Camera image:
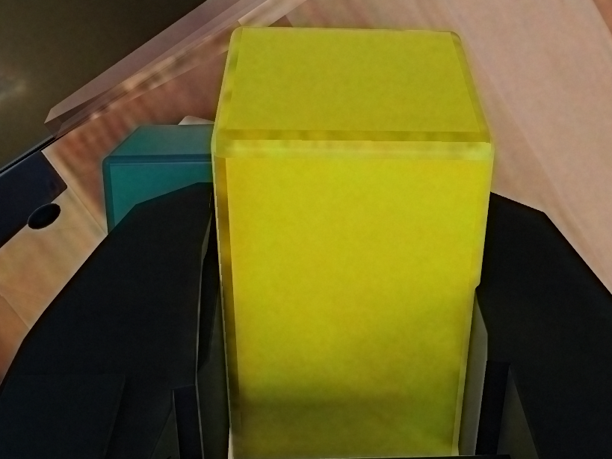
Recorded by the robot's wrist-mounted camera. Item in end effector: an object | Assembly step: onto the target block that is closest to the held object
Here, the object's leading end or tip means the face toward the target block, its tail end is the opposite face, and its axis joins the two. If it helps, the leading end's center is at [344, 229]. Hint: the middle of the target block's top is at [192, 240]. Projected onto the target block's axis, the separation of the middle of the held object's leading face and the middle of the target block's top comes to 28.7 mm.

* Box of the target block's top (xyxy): [98, 154, 281, 323]
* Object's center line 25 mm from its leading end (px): [348, 350]
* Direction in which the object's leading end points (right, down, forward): [-0.07, -0.52, 0.85]
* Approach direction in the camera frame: [-0.07, -0.24, 0.97]
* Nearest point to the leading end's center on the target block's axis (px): [161, 302]
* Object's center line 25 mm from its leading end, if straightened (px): [345, 293]
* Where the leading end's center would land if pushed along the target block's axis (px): [342, 179]
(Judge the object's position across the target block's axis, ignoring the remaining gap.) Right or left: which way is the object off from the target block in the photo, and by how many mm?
Right, 21.8 mm
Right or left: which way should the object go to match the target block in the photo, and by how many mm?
Left, 21.8 mm
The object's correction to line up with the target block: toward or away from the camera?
Away
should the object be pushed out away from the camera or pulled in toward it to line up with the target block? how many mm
pushed out away from the camera, 16.9 mm
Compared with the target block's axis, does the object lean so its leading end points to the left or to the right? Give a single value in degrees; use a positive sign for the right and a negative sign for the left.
-5
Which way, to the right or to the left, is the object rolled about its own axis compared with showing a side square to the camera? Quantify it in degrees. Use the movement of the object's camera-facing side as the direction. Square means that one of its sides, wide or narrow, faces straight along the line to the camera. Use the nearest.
Right, 2 degrees
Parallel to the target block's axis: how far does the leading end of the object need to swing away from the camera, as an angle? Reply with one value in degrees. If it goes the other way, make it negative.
17
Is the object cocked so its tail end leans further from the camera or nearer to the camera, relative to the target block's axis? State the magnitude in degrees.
Further, 17 degrees
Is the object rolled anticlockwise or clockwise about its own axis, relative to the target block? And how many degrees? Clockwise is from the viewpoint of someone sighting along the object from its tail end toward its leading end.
Clockwise, 1 degree
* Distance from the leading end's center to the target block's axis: 27.6 mm
